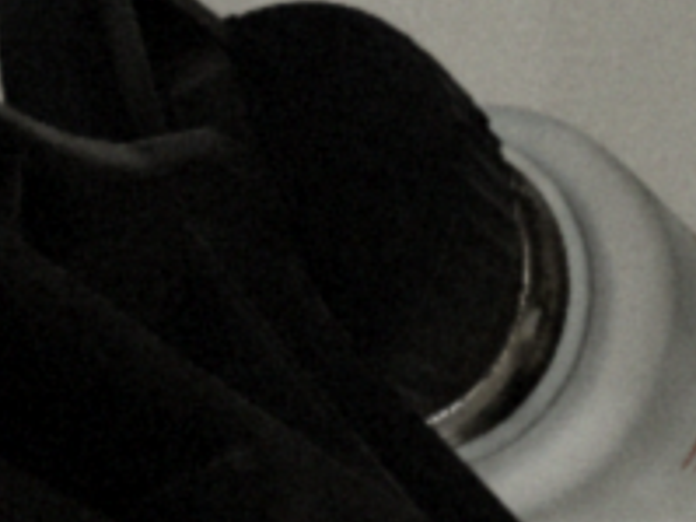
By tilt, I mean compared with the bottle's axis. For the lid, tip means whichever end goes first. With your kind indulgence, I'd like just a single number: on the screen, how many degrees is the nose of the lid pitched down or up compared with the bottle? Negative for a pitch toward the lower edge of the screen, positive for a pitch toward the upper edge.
-4°
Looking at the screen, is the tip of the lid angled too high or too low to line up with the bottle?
Too low
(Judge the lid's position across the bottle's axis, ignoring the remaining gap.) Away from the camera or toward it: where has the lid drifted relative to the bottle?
Toward it
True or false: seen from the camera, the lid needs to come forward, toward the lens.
False
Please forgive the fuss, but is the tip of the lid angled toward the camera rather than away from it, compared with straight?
Yes
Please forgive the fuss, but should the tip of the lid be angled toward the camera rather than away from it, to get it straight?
No
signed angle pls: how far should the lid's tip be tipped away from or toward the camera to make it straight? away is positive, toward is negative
+3°
